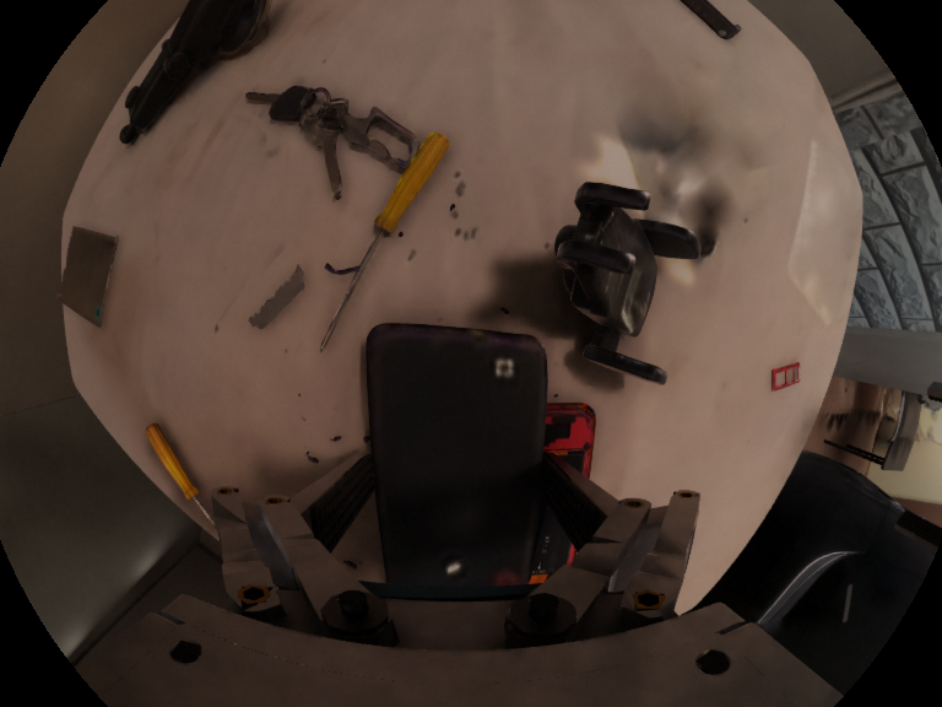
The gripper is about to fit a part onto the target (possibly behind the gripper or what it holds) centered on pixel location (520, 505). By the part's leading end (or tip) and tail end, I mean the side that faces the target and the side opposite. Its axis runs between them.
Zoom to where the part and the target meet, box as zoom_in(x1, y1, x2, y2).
zoom_in(220, 220, 670, 670)
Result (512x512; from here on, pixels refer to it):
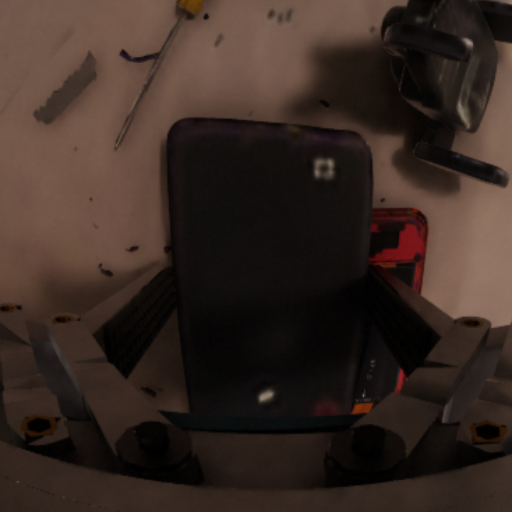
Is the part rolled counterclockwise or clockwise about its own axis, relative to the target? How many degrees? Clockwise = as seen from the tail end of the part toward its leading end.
1° clockwise
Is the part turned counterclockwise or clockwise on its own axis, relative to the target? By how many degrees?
1° clockwise
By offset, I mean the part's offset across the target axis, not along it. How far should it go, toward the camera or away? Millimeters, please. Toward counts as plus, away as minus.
-17 mm
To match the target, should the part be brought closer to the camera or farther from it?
Farther
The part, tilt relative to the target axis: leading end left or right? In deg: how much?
1° right
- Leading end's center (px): (268, 315)
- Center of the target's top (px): (341, 324)
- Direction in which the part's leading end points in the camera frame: [-0.02, -0.10, 0.99]
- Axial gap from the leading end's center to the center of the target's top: 10 mm
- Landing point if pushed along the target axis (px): (269, 304)
